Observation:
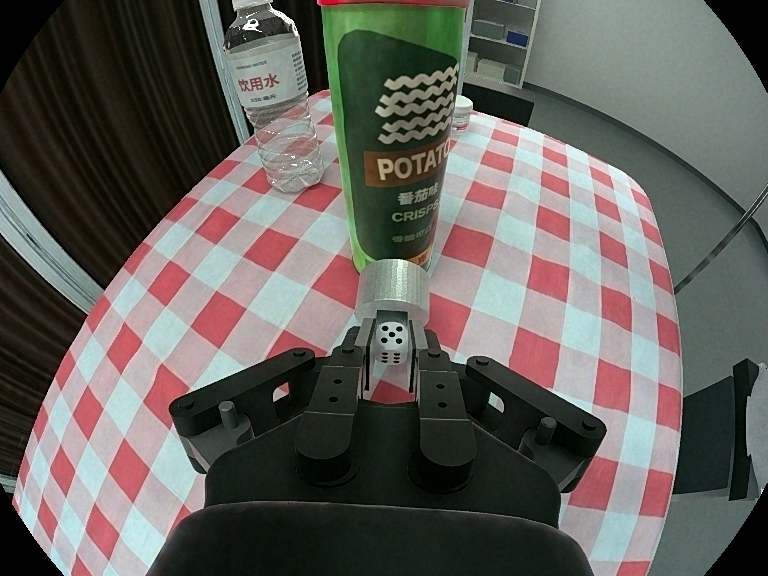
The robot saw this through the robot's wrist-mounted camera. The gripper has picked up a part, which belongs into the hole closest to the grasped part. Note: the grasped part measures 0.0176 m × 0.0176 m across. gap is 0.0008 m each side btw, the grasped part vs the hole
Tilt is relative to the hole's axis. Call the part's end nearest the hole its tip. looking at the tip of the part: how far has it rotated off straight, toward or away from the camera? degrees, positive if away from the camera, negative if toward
+10.0°
